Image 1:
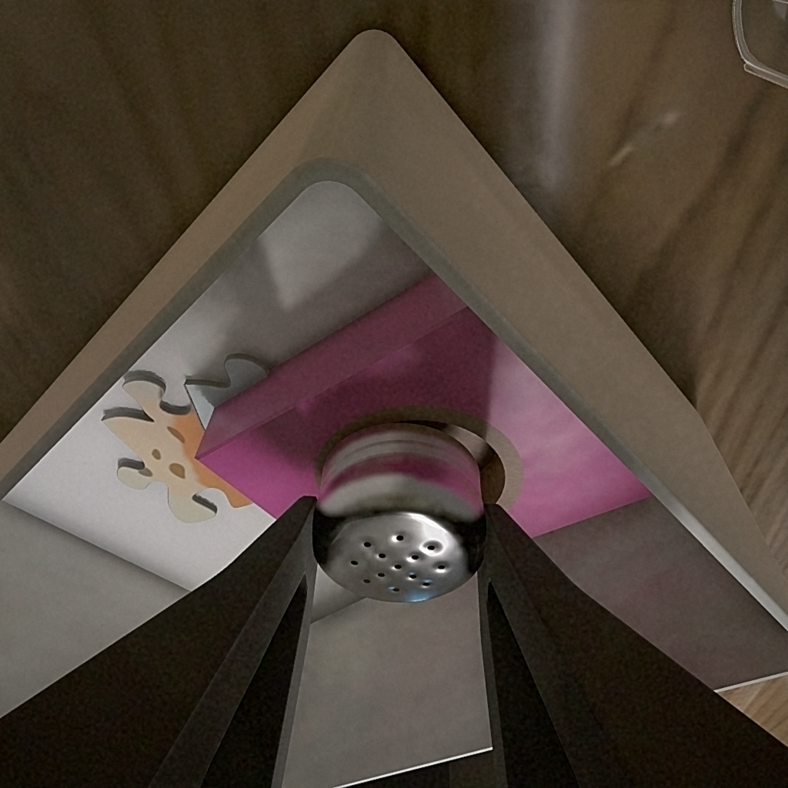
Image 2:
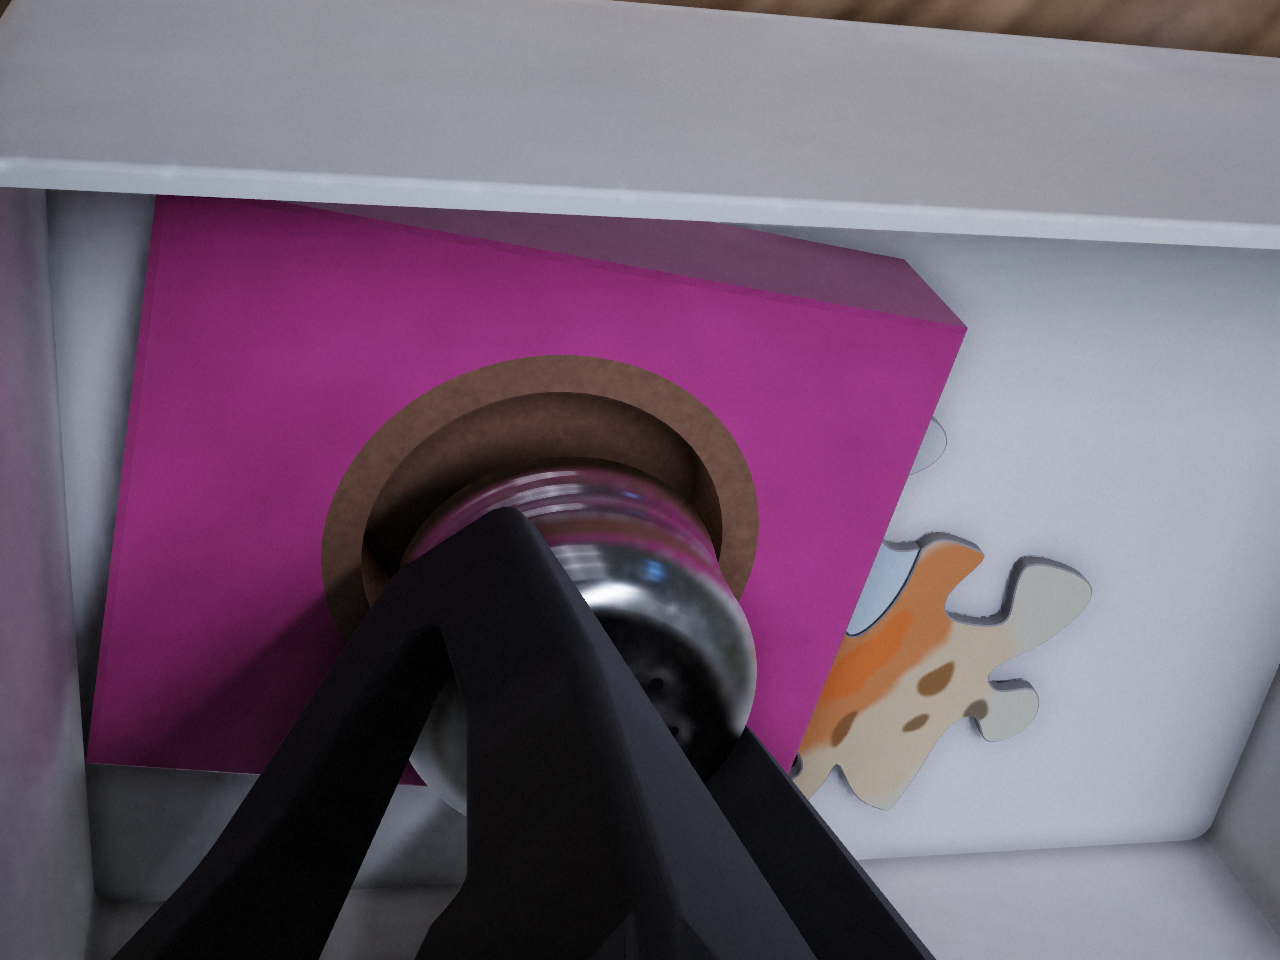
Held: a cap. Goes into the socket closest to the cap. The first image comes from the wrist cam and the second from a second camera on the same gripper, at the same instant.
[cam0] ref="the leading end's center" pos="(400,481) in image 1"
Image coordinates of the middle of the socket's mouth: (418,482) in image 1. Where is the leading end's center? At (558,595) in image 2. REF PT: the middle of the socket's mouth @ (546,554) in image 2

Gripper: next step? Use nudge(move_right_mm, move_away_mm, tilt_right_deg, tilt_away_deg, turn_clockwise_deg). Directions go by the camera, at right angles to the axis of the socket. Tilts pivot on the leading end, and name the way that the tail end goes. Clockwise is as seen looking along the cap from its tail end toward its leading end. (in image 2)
nudge(-0.1, -4.3, 2, -1, 0)
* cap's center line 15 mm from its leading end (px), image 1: (399,539)
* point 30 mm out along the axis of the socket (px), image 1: (417,612)
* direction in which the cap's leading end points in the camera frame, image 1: [0.03, -0.62, 0.78]
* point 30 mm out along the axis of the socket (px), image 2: (598,747)
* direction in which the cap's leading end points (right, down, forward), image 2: [-0.17, -0.52, 0.83]
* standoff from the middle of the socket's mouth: 1 mm
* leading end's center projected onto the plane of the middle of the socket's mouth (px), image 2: (556,586)
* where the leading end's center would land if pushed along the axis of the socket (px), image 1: (401,475)
